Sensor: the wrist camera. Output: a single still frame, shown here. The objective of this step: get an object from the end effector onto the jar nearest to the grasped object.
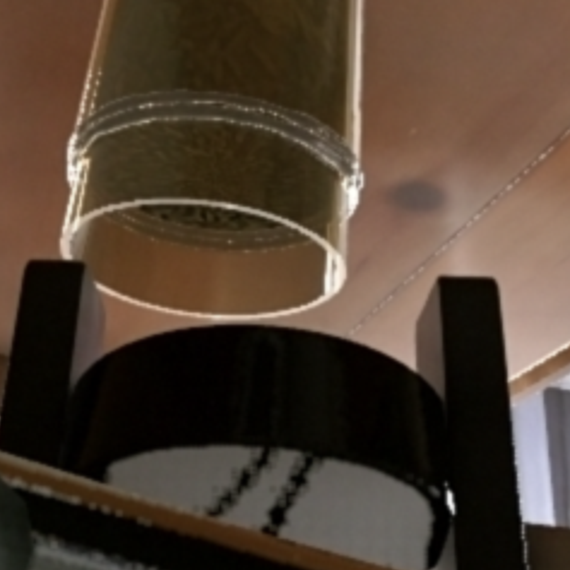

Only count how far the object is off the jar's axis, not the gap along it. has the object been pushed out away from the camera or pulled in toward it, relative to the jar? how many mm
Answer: pulled in toward the camera, 6.7 mm
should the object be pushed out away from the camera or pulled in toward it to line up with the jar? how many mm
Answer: pushed out away from the camera, 6.7 mm
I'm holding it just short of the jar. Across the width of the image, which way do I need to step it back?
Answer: To the left.
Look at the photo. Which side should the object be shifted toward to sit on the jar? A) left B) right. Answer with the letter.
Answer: A
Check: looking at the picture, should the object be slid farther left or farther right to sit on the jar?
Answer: Farther left
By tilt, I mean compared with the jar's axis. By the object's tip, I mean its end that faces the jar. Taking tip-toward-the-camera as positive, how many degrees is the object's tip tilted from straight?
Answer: -11 degrees
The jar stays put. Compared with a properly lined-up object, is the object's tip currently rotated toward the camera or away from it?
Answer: The tip is rotated 11° away from the camera.
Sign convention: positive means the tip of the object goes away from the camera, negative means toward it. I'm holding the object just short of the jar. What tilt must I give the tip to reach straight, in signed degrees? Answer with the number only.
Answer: -11
